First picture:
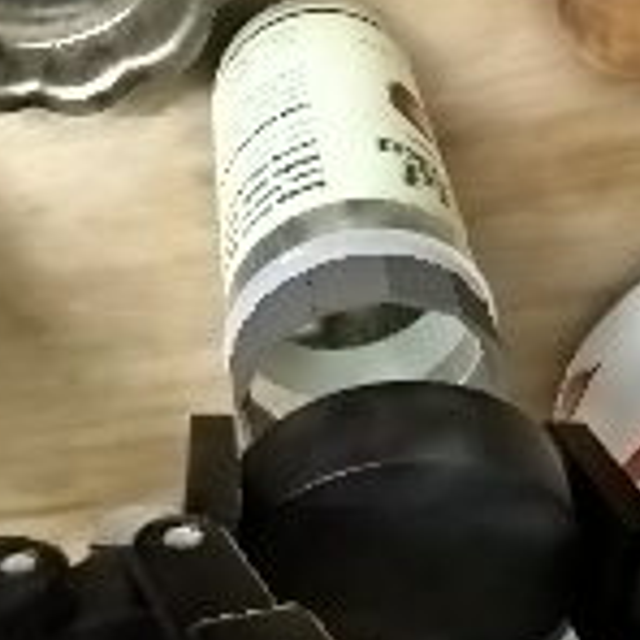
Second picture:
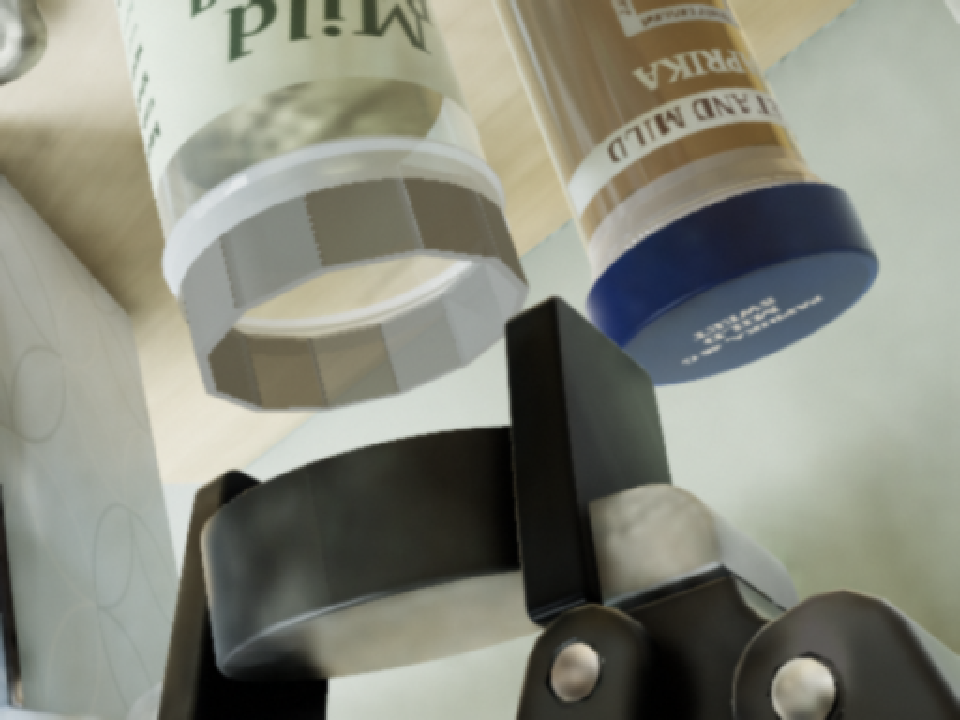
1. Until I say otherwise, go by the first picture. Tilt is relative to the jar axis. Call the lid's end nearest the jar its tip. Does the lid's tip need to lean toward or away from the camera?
It needs to lean toward the camera.
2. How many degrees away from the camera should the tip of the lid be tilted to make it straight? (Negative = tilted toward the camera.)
-4°
